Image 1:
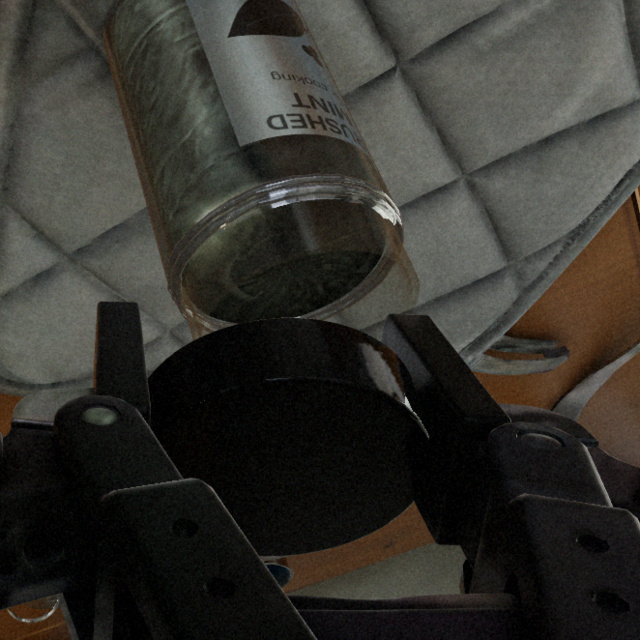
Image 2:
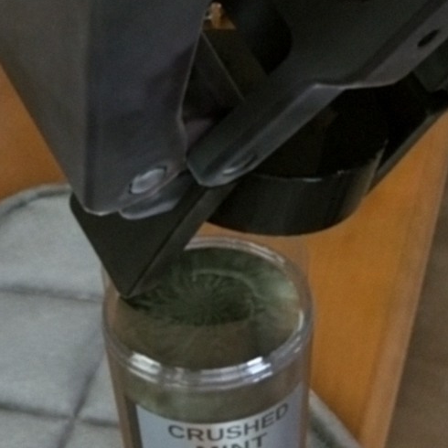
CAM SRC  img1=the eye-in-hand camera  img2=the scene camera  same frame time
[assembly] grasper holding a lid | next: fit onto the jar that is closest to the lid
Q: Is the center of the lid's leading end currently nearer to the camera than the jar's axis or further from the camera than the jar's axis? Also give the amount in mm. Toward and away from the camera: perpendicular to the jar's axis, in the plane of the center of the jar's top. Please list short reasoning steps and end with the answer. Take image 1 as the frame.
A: Image 1: leading end at [272, 415], jar at [306, 320]
Image 2: leading end at [247, 155], jar at [204, 257]
Let g be the gap along the axis, d the offset away from image 1's camera, and s the offset to the right in image 1
s ≈ -10.5 mm
In image 1 it looks 12.8 mm out along the axis: 0.86 g + 0.52 d + 0.02 s = 12.8
In image 2 it looks 9.0 mm across the axis (right is positive): -0.84 d - 0.54 s = 9.0
Solving: g = 17.5 mm, d = -4.0 mm
Answer: Nearer, 4.0 mm
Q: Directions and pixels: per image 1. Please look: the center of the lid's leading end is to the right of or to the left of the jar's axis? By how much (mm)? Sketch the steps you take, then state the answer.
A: Leading end at [272, 415], jar at [306, 320]
Gap along the axis ≈ 17.5 mm
Pushed straight on, it lands at [244, 327]
Its miss has a component of 60.9 px to the left
Scale that way ≈ 5.79 px/mm
Offset = 60.9 / 5.79 = 10.5 mm
Answer: Left, 10.5 mm
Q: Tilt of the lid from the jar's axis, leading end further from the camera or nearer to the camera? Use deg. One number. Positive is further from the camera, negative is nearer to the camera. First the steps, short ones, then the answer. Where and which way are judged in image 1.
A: Leading end at [272, 415]
10 mm back along its center line: [281, 465]
If it were straight, that would be at [290, 471]
The difference has a component of 6.0 px nearer to the camera
At about 2.67 px/mm, that's 6.0 / 2.67 = 2.2 mm
Its back end leans asin(2.2 / 10) = 13° that way, so its leading end points further from the camera
Answer: 13
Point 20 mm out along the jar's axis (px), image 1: [343, 419]
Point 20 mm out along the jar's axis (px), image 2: [198, 168]
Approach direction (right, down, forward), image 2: [0.07, 0.65, 0.75]
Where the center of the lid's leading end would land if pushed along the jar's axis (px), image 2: [248, 232]
